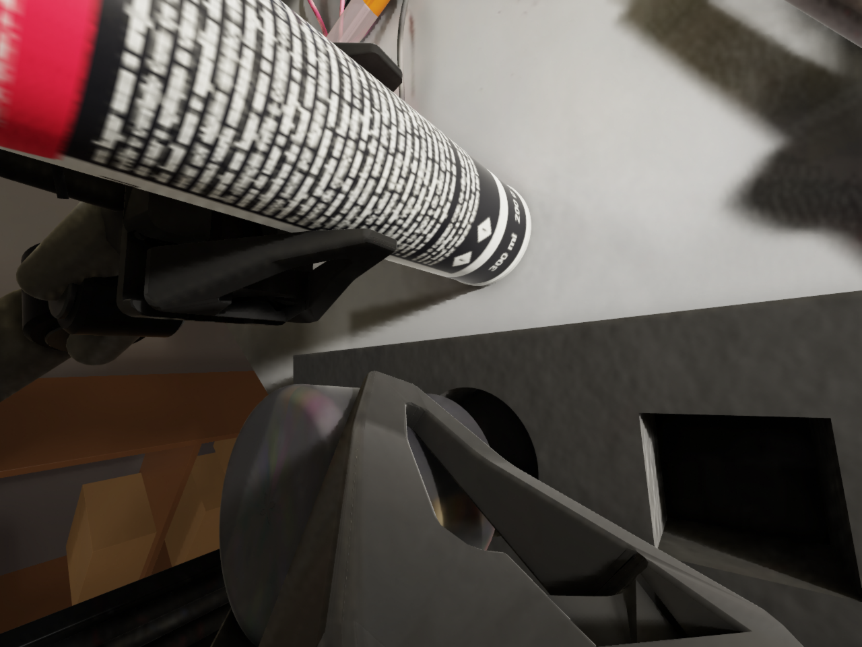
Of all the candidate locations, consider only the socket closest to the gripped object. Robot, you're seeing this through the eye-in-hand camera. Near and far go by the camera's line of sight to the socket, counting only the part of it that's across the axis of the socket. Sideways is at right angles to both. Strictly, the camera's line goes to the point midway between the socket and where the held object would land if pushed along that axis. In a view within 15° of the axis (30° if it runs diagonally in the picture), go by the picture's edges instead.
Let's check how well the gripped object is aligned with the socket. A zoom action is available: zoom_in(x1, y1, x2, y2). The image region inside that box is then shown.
zoom_in(240, 237, 650, 647)
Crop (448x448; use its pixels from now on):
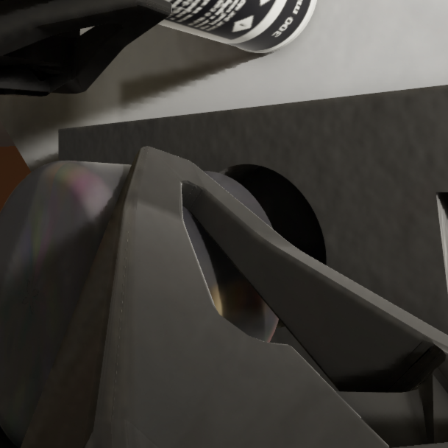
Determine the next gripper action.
Tilt the gripped object's tail end 8° down in the image, pivoting on its leading end. Move the gripped object 2.9 mm farther from the camera. Then slide it straight in.
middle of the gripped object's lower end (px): (200, 266)
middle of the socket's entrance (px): (250, 243)
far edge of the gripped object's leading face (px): (140, 291)
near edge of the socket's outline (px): (315, 215)
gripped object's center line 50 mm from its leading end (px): (32, 296)
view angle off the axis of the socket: 35°
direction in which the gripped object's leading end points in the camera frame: [0.64, 0.20, 0.74]
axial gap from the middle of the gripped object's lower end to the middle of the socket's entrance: 31.5 mm
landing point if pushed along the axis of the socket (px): (257, 241)
